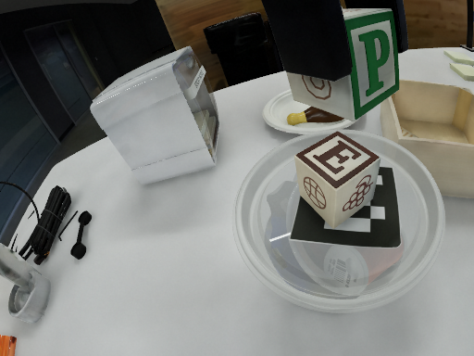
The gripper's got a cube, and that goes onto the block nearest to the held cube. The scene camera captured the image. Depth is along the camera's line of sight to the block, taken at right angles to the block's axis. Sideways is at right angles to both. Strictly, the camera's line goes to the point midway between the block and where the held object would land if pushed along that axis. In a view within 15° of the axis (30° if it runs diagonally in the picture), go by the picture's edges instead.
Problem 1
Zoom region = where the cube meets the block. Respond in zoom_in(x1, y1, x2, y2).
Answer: zoom_in(270, 50, 470, 250)
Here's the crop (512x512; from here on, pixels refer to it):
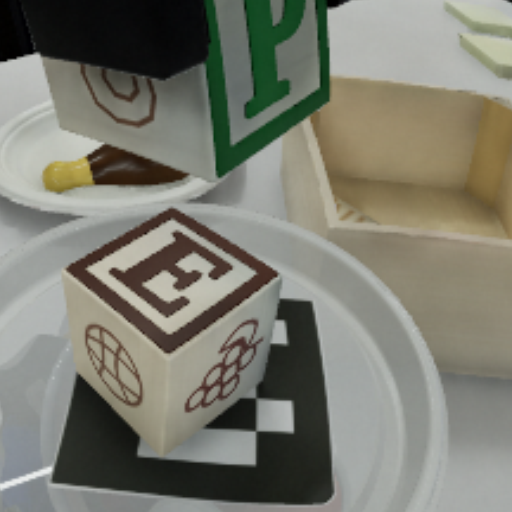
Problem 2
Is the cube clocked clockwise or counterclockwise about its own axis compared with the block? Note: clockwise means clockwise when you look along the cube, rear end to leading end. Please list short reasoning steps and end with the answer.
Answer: Across its leading end, its midline runs from (125, 93) to (282, 140)
Matched to the block, that would run from (128, 92) to (279, 142)
So it's rolled about 3° counterclockwise
=> counterclockwise
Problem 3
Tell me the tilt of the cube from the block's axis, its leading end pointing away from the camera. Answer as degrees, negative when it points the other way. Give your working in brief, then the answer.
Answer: Leading end at (196, 112)
10 mm back along its center line: (187, 46)
If it were straight, that would be at (192, 47)
The difference has a component of 0.5 px away from the camera
At about 2.38 px/mm, that's 0.5 / 2.38 = 0.2 mm
Its rear end leans asin(0.2 / 10) = 1° that way, so its leading end points towards the camera
=> -1
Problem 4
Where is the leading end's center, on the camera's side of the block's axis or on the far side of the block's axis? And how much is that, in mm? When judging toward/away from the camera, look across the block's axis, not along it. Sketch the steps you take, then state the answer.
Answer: Leading end at (196, 112), block at (171, 269)
Gap along the axis ≈ 31.2 mm
Pushed straight on, it lands at (196, 278)
Its miss has a component of 8.0 px towards the camera
Scale that way ≈ 3.73 px/mm
Offset = 8.0 / 3.73 = 2.1 mm
=> camera's side, 2.1 mm
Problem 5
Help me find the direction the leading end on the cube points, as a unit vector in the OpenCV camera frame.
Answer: [0.34, 0.71, 0.61]
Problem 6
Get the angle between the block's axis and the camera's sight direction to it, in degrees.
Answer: 50 deg
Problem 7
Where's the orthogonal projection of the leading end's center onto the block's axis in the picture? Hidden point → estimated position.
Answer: (165, 106)
